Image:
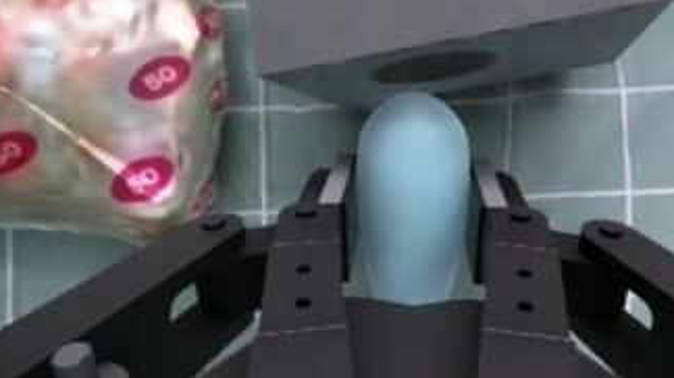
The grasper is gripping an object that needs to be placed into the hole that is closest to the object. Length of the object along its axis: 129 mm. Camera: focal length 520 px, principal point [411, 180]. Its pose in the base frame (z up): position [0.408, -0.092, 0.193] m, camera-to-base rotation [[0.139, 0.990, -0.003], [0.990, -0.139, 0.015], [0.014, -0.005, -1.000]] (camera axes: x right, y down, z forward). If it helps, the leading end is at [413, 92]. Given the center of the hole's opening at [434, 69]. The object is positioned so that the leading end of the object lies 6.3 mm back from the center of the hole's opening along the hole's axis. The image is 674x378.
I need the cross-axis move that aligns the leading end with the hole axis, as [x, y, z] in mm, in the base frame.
[0.0, 6.9, -2.7]
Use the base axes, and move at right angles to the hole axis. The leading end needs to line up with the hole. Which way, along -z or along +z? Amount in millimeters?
Unclear from this view: somewhere between 5.0 mm -z and 6.0 mm +z. I'd look again from closer, or from another side.
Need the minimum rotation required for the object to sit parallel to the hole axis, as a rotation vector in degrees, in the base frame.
[0, 0, 8]
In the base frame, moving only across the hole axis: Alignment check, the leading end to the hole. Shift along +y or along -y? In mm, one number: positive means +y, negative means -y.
6.9
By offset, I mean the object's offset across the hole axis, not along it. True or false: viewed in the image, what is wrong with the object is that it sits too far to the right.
False
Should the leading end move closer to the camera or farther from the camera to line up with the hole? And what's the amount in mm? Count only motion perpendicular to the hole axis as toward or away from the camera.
Can't tell exactly from this view: somewhere between 0.0 mm and 12.0 mm farther. I'd look again from closer, or from another side.
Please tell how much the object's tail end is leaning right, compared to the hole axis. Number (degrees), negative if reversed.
-8.5
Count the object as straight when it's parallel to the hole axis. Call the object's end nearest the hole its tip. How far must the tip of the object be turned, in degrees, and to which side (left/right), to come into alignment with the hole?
8.5 degrees, left
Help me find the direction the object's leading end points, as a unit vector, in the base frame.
[-0.99, 0.15, 0.01]
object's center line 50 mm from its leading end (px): [412, 271]
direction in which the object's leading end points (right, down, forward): [0.01, -1.00, 0.00]
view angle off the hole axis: 78.2 deg
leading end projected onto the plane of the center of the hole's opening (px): [410, 70]
